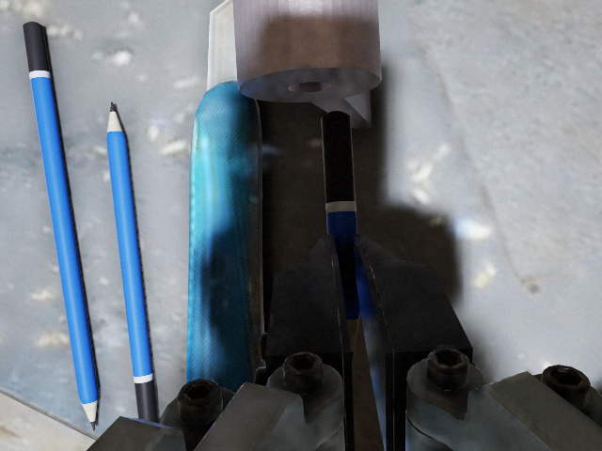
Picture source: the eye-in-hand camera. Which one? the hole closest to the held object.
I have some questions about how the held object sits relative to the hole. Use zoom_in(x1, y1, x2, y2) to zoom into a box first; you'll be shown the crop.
zoom_in(210, 60, 410, 260)
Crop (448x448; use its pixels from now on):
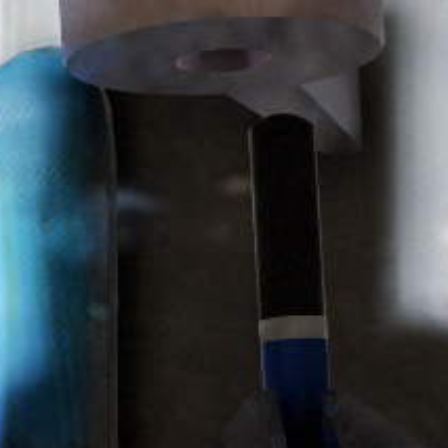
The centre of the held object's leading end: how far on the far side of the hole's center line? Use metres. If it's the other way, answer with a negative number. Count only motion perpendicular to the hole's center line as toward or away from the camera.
+0.0034
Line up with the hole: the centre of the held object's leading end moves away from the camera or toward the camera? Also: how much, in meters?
Toward, 0.0034 m
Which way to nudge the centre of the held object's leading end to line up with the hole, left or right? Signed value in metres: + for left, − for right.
+0.0062
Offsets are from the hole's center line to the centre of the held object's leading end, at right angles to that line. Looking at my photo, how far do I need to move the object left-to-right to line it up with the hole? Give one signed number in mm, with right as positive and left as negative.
-6.2 mm
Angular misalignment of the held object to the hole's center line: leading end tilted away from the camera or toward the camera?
Away
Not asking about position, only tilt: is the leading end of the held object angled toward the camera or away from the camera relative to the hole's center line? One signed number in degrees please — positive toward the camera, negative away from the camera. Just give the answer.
-6
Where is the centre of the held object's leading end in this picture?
[280, 116]
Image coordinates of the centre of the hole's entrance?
[223, 60]
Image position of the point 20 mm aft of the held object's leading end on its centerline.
[290, 289]
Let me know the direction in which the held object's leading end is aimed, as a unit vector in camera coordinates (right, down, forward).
[-0.05, -1.00, 0.08]
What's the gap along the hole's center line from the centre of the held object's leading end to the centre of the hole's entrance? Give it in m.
0.0059 m
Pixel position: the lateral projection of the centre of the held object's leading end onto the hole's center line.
[226, 114]
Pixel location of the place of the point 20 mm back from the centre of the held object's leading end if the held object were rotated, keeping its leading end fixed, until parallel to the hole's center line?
[290, 290]
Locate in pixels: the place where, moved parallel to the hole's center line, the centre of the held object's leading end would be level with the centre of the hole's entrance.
[278, 64]
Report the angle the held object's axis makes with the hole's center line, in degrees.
6°
